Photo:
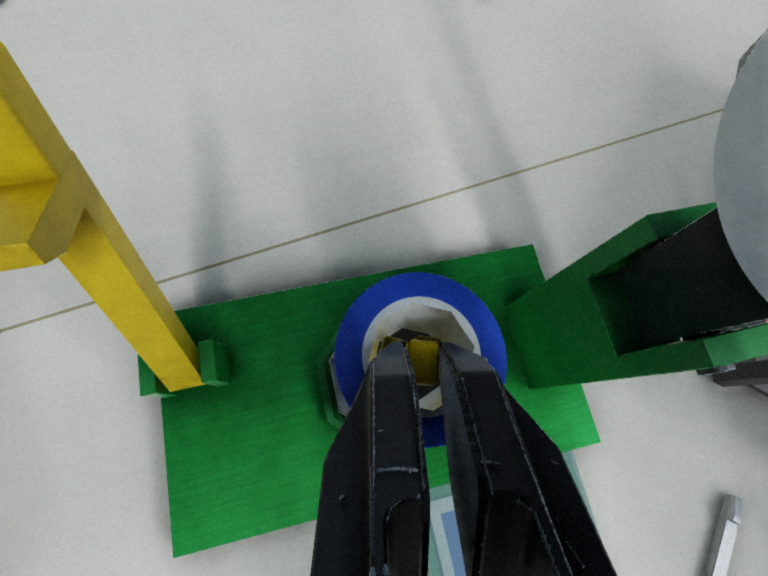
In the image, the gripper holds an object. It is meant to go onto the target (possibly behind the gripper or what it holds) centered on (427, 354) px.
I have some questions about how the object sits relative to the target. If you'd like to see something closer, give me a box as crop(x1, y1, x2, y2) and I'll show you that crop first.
crop(320, 290, 450, 420)
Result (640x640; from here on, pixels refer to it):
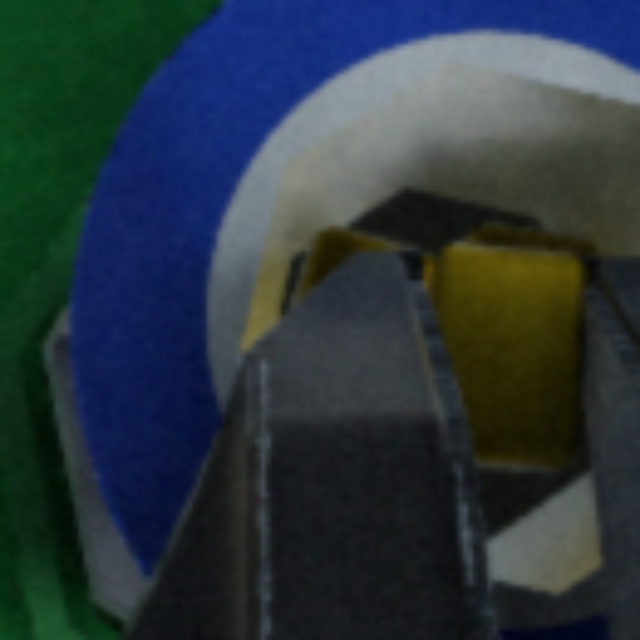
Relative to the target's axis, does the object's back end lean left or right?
left
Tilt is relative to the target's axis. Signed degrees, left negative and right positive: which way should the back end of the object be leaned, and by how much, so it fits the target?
+6°
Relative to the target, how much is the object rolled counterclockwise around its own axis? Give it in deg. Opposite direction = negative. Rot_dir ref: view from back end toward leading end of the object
3
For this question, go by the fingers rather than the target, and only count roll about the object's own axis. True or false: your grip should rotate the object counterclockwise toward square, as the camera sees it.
True
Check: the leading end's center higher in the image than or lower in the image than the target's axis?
lower
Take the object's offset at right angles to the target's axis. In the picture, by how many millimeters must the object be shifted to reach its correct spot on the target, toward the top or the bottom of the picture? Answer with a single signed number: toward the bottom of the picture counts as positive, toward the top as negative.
-3.8 mm
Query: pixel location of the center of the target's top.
(530, 317)
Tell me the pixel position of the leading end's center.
(495, 365)
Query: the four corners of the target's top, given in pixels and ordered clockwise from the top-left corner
(472, 215), (605, 235), (588, 421), (452, 401)
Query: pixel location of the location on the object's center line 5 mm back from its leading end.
(503, 358)
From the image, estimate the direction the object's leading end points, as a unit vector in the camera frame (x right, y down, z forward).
[0.01, 0.26, 0.97]
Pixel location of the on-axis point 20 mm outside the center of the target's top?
(607, 264)
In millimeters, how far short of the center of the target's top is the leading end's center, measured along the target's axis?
Can't tell exactly when looking along the axis: roughly 3 to 16 mm. A look from the side would help.
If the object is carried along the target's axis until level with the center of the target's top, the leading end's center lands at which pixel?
(469, 381)
